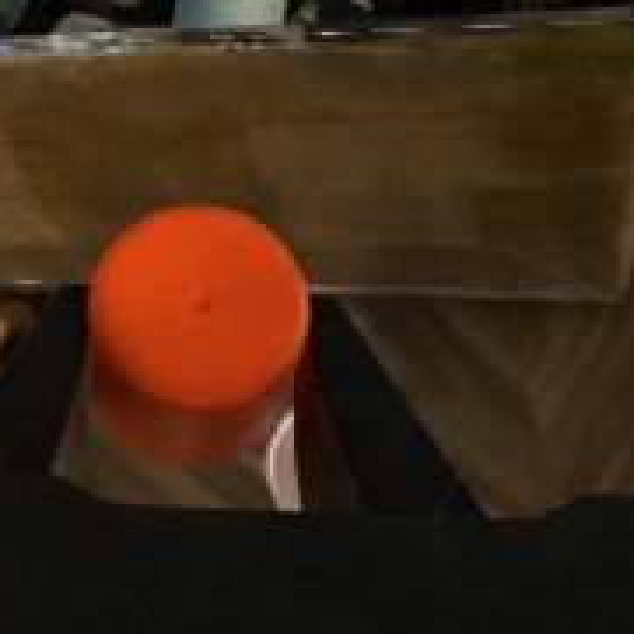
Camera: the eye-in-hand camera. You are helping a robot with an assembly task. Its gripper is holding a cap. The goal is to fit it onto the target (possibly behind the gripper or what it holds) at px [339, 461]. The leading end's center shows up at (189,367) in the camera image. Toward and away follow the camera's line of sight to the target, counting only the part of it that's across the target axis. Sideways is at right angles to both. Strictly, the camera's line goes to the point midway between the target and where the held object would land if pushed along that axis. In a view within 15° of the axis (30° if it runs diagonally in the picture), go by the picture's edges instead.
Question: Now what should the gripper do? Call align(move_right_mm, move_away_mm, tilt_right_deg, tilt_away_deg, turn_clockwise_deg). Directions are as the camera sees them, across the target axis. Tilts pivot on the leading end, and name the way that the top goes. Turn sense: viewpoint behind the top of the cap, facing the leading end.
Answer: align(12.9, -8.1, -13, 8, 0)
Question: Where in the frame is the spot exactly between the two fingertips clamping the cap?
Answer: (192,318)
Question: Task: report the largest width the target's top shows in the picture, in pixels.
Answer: 153 px
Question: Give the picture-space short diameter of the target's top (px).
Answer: 149 px
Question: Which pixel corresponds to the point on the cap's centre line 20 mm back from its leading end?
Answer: (198,311)
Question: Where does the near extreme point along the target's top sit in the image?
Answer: (375,531)
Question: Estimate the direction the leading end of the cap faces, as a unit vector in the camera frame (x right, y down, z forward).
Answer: [-0.05, 0.46, 0.89]
